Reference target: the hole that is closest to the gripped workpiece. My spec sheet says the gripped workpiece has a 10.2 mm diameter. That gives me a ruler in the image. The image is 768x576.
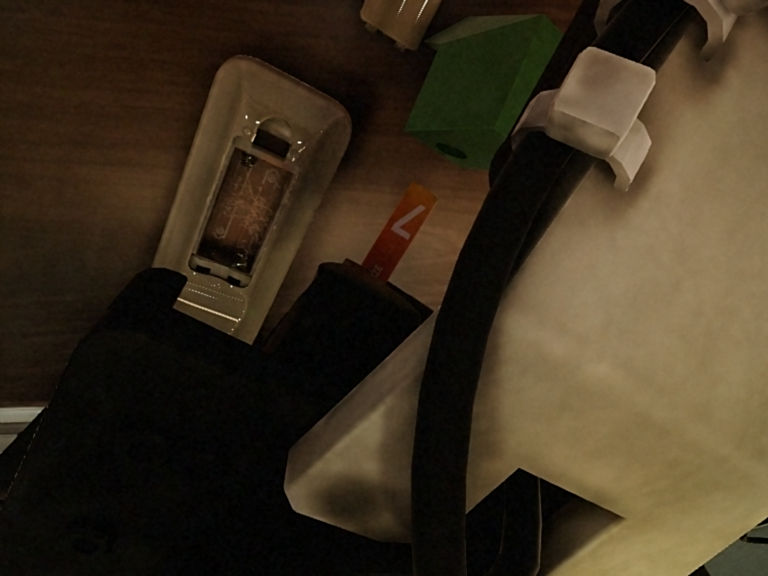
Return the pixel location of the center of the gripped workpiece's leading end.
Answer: [425, 190]
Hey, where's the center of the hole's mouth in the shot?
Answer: [451, 151]
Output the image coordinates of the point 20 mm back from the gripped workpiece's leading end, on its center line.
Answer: [392, 243]
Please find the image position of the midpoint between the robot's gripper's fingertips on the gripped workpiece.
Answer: [359, 289]
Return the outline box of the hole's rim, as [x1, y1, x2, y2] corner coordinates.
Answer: [435, 143, 467, 158]
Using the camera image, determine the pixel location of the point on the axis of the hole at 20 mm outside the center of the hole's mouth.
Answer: [426, 208]
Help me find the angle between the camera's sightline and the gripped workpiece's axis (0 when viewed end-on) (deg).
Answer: 84
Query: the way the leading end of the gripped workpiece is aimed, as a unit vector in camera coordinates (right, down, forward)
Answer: [0.53, -0.84, -0.12]
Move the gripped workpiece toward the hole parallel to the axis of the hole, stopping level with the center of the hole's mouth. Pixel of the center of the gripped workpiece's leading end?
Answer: [444, 146]
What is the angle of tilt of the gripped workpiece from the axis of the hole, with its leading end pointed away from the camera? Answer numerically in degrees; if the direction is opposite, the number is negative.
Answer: -3
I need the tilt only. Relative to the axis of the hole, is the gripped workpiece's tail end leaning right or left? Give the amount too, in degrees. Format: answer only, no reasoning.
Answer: 9° left
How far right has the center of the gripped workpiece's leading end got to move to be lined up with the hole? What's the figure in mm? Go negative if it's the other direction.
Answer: 3
